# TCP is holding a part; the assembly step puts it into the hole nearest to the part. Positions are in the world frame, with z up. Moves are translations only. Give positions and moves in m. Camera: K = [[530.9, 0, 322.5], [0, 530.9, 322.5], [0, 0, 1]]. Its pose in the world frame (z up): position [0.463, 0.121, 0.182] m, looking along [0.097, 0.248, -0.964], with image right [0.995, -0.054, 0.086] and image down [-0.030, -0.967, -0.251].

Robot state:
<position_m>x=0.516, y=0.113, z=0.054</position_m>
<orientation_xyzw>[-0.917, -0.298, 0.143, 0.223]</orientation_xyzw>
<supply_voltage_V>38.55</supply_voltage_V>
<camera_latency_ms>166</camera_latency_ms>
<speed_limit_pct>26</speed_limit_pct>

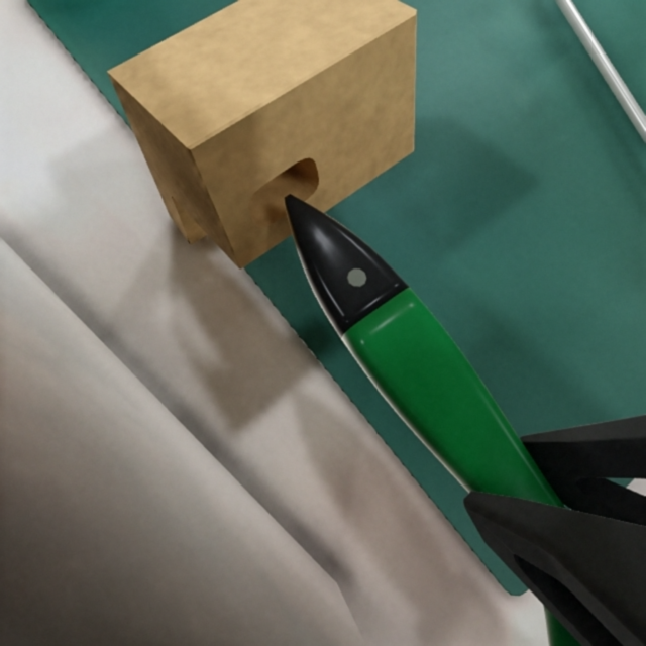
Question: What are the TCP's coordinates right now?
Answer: x=0.516, y=0.113, z=0.054
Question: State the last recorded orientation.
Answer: [-0.917, -0.298, 0.143, 0.223]
